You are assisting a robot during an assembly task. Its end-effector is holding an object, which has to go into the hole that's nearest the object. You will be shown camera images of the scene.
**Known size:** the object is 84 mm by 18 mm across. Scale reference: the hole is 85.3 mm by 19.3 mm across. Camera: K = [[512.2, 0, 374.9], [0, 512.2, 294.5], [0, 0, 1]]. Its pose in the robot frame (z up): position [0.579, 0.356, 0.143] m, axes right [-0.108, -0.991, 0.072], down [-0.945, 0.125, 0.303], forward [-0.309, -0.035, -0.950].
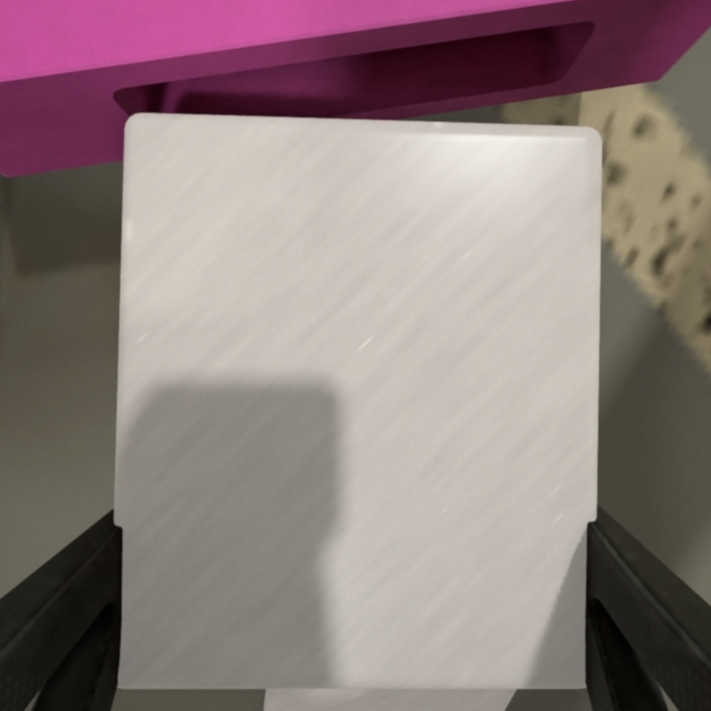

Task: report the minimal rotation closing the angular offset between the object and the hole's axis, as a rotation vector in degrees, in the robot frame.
[4, 9, 9]

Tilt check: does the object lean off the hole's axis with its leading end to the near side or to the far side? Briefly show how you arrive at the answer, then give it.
If it were straight, the object would be seen about 63° from end-on
It's seen about 72° from end-on
Its tail end leans 72 - 63 = 9° to the far side, so its leading end points to the near side
Answer: Near side

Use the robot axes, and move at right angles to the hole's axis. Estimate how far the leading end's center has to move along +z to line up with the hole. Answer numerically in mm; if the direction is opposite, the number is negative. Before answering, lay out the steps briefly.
Move right ≈ 0.0 mm, along [0.06, -1.00, 0.05]
Move to the far side ≈ -1.7 mm, along [-0.45, -0.08, -0.89]
z: 0.0 × 0.05 + -1.7 × -0.89 = 1.5 mm
Answer: 1.5

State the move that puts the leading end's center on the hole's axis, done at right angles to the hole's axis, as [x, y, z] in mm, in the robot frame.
[0.8, 0.1, 1.5]

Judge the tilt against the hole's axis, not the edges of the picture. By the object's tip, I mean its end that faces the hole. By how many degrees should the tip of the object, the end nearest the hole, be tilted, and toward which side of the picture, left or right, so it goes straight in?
11° to the left

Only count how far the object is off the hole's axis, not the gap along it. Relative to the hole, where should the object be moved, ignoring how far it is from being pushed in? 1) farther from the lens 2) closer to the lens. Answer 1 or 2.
2

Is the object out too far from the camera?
Yes

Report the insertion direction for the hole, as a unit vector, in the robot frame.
[0.89, 0.03, -0.46]

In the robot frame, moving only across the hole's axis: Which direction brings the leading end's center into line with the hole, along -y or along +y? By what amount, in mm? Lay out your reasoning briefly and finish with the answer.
Move right ≈ 0.0 mm, along [0.06, -1.00, 0.05]
Move to the far side ≈ -1.7 mm, along [-0.45, -0.08, -0.89]
y: 0.0 × -1.0 + -1.7 × -0.08 = 0.1 mm
Answer: +y, 0.1 mm
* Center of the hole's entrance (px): [358, 86]
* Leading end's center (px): [366, 131]
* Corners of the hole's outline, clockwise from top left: [105, 90], [601, 18], [561, 82], [153, 142]
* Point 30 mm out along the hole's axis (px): [384, 238]
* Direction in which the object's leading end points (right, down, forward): [0.02, -1.00, 0.01]
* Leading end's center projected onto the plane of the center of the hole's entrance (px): [359, 91]
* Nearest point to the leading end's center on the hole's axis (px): [365, 127]
